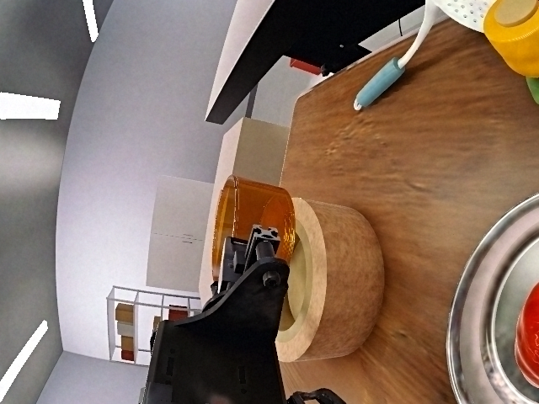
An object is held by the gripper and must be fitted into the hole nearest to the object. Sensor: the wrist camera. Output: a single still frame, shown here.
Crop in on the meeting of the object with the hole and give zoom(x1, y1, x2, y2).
zoom(130, 124, 410, 404)
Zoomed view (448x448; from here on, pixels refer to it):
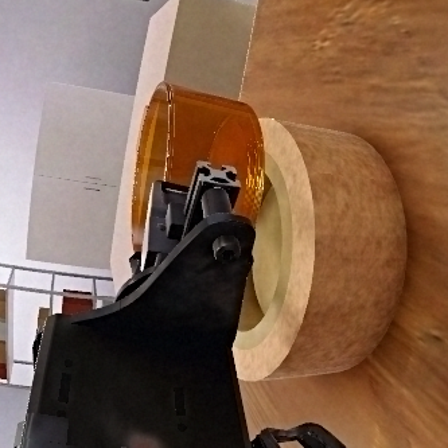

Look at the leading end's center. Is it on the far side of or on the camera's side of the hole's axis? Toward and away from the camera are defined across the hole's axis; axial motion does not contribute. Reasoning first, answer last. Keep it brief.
Leading end at [230, 183], hole at [242, 248]
Gap along the axis ≈ 12.0 mm
Pushed straight in, it lands at [253, 186]
Its miss has a component of 5.0 px towards the camera
Scale that way ≈ 0.81 px/mm
Offset = 5.0 / 0.81 = 6.2 mm
=> Camera's side
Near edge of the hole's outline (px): [281, 258]
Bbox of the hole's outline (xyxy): [214, 166, 282, 331]
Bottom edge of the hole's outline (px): [234, 328]
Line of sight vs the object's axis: 70°
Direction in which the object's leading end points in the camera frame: [0.94, 0.16, 0.31]
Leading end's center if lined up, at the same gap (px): [219, 247]
